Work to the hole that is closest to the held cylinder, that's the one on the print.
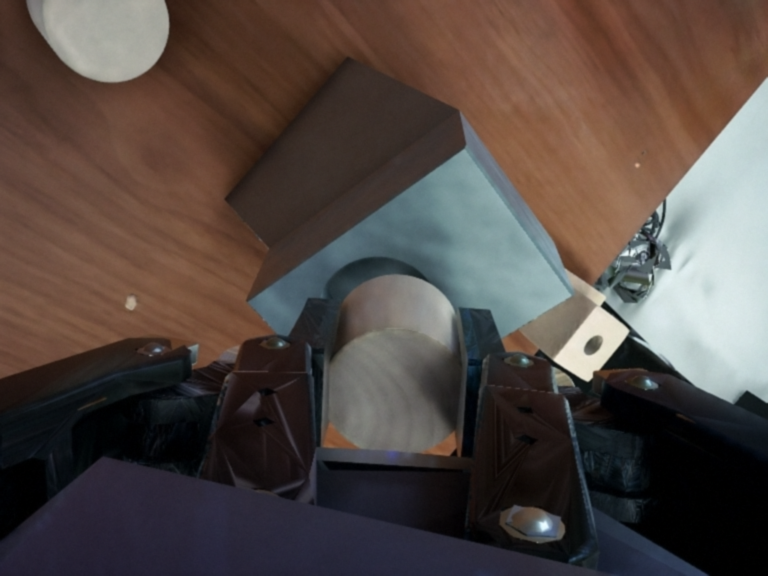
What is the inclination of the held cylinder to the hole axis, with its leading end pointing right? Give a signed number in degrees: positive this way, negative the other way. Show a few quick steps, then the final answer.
Leading end at [396, 331]
20 mm back along its center line: [394, 372]
If it were straight, that would be at [393, 379]
The difference has a component of 0.0 px left
At about 4.83 px/mm, that's 0.0 / 4.83 = 0.0 mm
Its tail end leans asin(0.0 / 20) = 0° that way
Answer: 0

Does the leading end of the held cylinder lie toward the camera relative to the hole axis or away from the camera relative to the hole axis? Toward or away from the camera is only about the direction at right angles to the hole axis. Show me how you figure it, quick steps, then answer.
Leading end at [396, 331], hole at [378, 310]
Gap along the axis ≈ 13.5 mm
Pushed straight in, it lands at [397, 304]
Its miss has a component of 7.6 px toward the camera
Scale that way ≈ 3.56 px/mm
Offset = 7.6 / 3.56 = 2.1 mm
Answer: toward

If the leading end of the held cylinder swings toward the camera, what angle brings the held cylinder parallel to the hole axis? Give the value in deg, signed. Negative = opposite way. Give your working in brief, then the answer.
Leading end at [396, 331]
20 mm back along its center line: [394, 372]
If it were straight, that would be at [393, 379]
The difference has a component of 7.2 px toward the camera
At about 4.07 px/mm, that's 7.2 / 4.07 = 1.8 mm
Its tail end leans asin(1.8 / 20) = 5° that way, so its leading end points away from the camera
Answer: +5

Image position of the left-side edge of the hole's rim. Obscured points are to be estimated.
[319, 305]

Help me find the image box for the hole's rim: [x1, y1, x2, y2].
[319, 256, 438, 360]

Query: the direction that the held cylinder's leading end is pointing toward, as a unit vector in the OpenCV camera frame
[0.04, -0.36, 0.93]

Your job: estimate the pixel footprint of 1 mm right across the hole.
4.0

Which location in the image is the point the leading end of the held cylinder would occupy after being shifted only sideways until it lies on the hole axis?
[375, 337]
